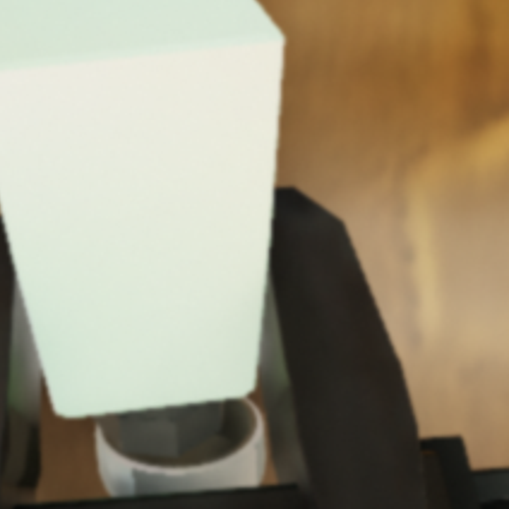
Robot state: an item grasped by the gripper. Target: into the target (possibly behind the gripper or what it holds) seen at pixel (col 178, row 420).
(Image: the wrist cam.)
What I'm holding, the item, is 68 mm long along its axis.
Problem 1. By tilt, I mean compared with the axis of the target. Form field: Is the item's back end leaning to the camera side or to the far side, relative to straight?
The back end leans 15° to the camera side.
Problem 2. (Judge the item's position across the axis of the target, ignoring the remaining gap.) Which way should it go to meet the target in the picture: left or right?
Right
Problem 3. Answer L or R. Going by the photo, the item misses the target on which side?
L
